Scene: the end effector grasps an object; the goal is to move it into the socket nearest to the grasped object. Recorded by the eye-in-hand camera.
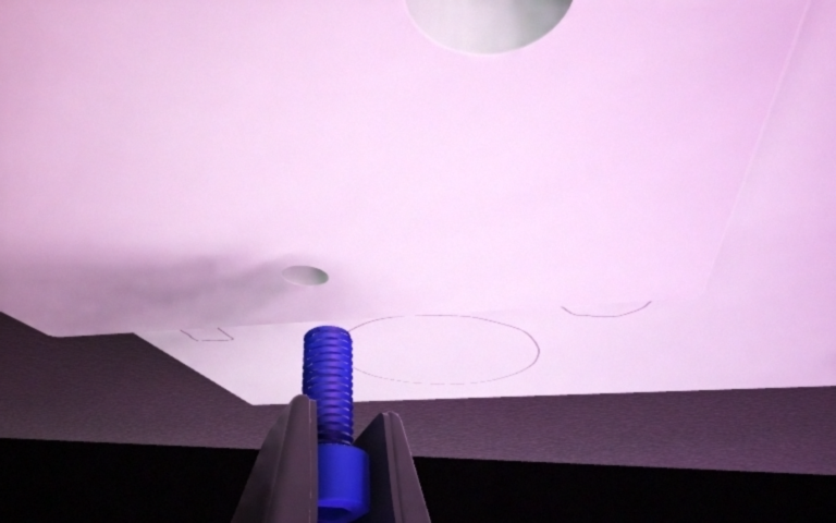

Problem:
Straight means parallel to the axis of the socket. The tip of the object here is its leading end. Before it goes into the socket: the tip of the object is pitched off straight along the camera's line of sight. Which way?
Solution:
Away from the lens
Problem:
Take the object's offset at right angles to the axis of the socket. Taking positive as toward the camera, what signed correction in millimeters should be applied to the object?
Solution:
-14.0 mm
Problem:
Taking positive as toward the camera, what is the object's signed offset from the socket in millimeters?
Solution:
+14.0 mm
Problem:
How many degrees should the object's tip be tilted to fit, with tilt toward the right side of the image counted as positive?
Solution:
3.9°
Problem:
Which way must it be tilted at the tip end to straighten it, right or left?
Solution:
right
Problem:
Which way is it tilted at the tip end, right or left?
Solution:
left
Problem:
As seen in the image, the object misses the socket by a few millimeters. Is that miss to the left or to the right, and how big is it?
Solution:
To the right, 5.2 mm
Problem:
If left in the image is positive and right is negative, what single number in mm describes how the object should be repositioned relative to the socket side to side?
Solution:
+5.2 mm
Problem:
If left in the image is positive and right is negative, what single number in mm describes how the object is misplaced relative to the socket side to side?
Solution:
-5.2 mm
